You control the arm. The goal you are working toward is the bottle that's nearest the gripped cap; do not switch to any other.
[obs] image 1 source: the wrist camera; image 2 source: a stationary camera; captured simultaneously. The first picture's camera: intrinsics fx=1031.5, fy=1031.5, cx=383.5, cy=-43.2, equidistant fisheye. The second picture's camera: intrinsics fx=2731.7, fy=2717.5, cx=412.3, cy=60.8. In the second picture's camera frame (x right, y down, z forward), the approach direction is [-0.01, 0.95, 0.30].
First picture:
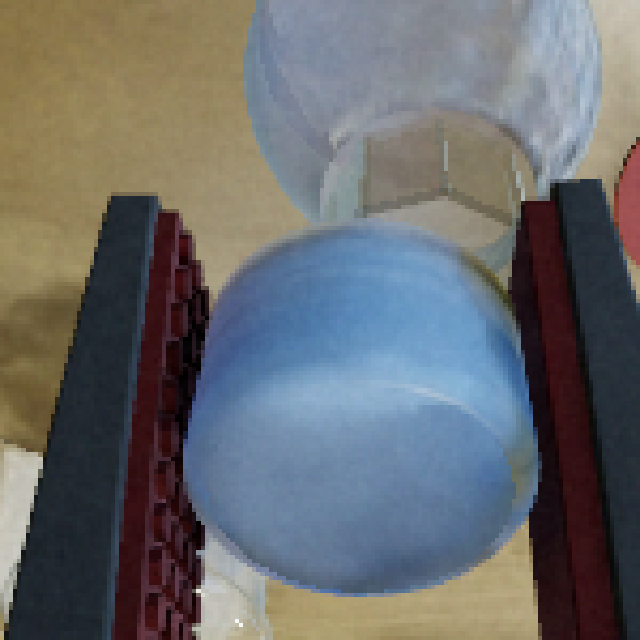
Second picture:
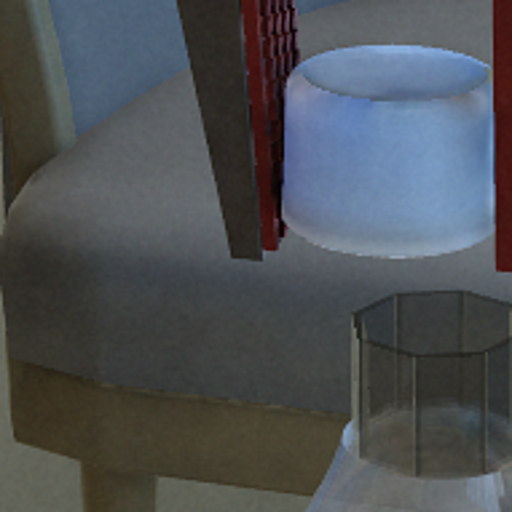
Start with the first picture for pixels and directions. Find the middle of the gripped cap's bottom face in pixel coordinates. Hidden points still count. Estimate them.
[363, 343]
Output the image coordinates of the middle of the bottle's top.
[431, 284]
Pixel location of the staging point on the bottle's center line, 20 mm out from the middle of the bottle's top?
[437, 396]
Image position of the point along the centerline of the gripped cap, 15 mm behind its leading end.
[361, 442]
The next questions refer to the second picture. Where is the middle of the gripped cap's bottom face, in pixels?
[392, 220]
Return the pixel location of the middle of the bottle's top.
[439, 322]
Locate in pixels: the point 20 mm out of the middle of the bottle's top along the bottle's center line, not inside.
[441, 193]
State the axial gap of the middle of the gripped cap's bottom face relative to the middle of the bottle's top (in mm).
14.4
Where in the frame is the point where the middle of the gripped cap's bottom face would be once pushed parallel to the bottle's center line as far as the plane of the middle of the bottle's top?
[391, 312]
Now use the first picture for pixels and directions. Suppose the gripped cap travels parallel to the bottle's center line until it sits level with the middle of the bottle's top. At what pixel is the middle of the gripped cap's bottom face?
[366, 267]
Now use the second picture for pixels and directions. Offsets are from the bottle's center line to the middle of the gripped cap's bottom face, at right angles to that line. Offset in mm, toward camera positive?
-3.6 mm
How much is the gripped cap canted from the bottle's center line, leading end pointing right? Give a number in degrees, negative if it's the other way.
-1
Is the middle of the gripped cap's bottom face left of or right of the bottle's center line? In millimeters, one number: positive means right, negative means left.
-7.0
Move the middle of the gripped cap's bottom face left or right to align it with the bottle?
Right
